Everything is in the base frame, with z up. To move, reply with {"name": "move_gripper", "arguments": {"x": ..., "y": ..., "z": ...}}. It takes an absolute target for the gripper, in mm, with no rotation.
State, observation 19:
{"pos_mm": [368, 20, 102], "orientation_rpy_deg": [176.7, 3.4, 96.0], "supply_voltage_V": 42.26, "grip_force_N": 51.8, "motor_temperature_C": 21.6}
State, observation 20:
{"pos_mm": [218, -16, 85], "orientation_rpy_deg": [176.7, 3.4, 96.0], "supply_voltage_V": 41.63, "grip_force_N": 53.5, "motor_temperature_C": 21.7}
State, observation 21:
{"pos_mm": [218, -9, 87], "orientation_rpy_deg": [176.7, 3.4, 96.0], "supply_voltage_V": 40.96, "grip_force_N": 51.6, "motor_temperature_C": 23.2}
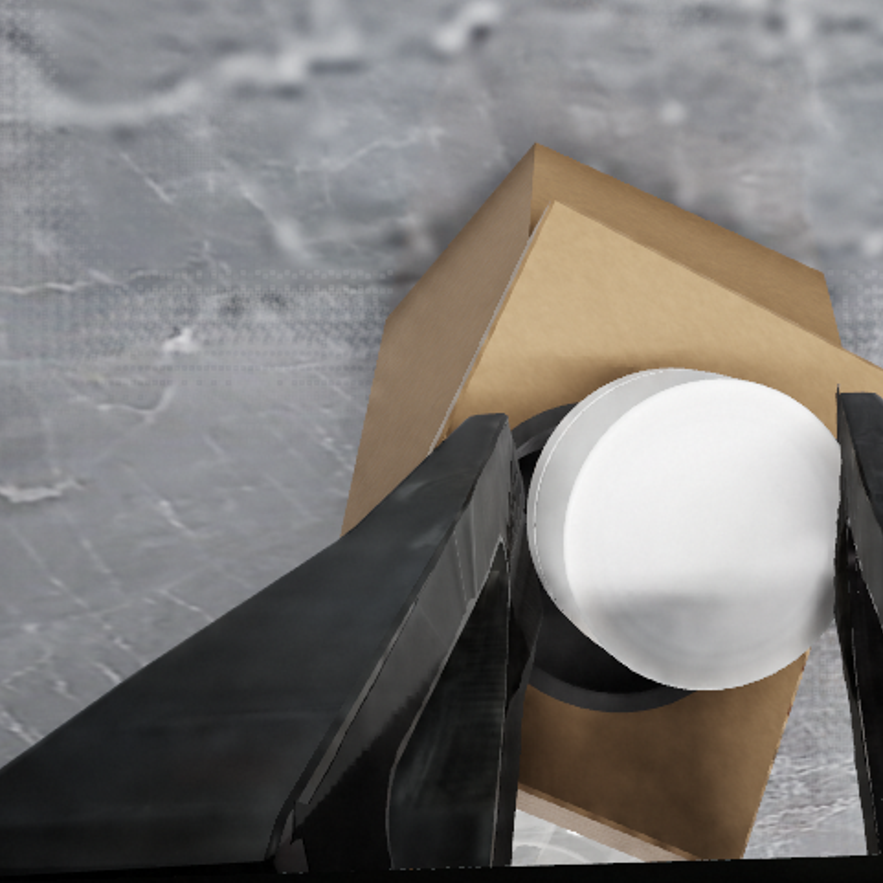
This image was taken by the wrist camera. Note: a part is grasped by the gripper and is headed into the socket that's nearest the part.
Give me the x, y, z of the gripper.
[218, -9, 87]

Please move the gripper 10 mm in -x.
{"name": "move_gripper", "arguments": {"x": 208, "y": -9, "z": 87}}

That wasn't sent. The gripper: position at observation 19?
[368, 20, 102]
